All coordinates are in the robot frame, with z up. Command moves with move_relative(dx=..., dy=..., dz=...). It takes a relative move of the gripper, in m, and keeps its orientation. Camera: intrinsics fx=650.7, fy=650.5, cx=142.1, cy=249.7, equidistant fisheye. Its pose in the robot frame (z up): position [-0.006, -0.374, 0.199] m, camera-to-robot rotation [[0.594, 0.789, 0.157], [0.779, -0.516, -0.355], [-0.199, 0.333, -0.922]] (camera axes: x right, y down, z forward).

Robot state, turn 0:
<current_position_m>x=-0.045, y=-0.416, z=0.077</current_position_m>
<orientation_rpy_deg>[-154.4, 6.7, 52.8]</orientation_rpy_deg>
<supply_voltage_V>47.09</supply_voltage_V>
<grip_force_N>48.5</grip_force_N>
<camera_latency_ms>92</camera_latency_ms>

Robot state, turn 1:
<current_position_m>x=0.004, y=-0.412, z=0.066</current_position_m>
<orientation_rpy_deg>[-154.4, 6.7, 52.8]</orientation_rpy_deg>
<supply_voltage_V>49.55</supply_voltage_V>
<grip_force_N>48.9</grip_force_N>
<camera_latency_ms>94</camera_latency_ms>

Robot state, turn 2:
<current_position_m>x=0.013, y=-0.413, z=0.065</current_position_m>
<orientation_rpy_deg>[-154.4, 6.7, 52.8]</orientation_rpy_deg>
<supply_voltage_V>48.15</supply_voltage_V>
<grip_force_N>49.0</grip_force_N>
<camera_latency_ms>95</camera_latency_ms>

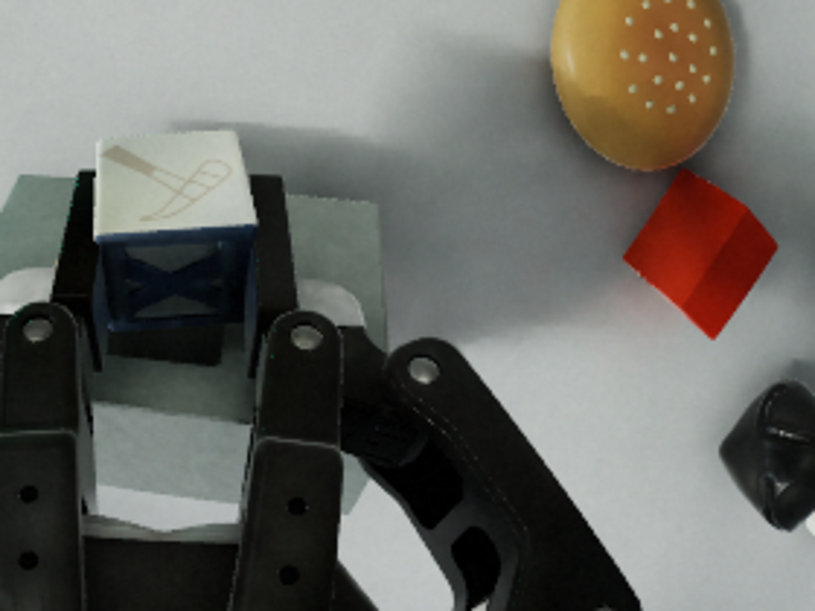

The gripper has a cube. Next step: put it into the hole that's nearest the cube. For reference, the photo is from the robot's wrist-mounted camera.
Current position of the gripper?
x=0.013, y=-0.413, z=0.065
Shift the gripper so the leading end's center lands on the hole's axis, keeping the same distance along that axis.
move_relative(dx=0.000, dy=-0.004, dz=0.005)
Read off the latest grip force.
49.0 N
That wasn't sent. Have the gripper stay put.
move_relative(dx=0.000, dy=0.000, dz=0.000)
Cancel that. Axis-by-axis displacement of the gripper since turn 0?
x=0.058, y=0.003, z=-0.012
